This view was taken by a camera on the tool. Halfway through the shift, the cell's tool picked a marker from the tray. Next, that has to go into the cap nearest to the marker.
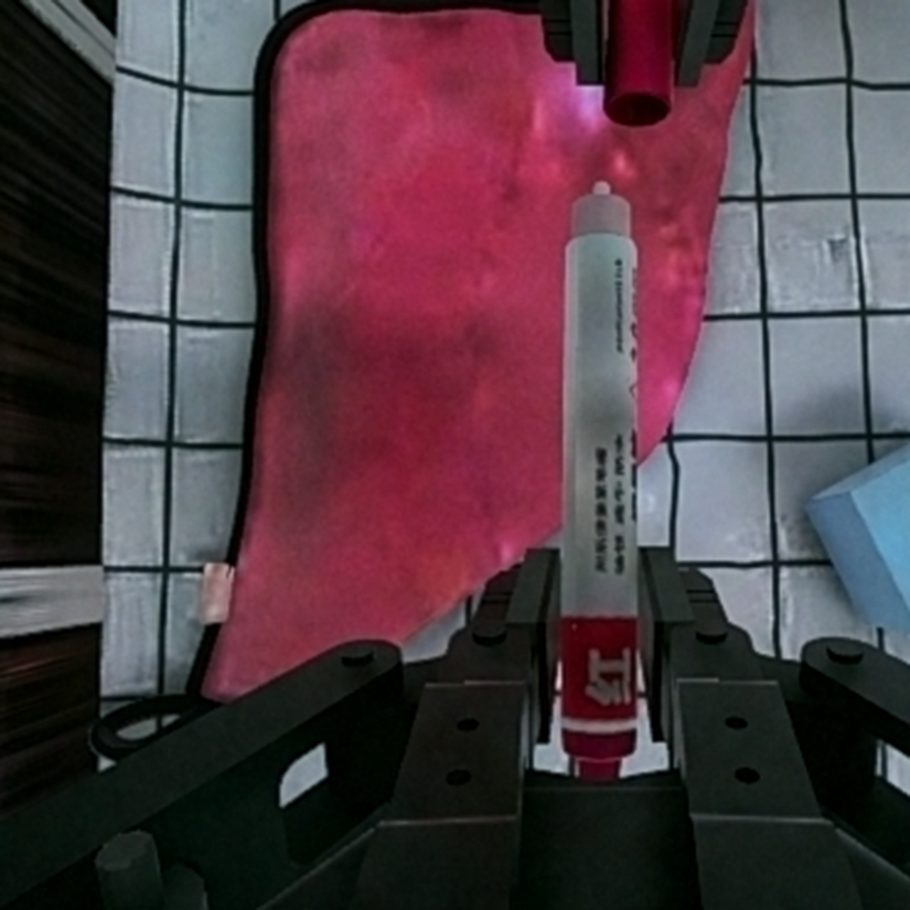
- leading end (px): [601, 182]
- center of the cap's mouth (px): [637, 110]
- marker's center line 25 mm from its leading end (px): [600, 291]
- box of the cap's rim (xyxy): [608, 93, 668, 126]
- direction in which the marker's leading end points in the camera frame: [0.01, -0.98, 0.17]

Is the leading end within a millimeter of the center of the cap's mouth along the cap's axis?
no
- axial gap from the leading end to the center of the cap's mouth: 21.3 mm
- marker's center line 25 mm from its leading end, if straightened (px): [599, 294]
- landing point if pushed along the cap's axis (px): [603, 89]

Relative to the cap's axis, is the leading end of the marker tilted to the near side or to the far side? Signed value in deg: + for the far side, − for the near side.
5

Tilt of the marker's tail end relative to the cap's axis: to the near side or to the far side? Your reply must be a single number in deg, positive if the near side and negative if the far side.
5

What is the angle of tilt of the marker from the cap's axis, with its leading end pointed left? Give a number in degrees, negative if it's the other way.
1

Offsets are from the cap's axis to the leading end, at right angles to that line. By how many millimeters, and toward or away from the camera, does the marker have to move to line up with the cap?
8.6 mm away from the camera.

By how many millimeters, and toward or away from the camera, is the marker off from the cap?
8.6 mm toward the camera.
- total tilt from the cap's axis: 5 degrees
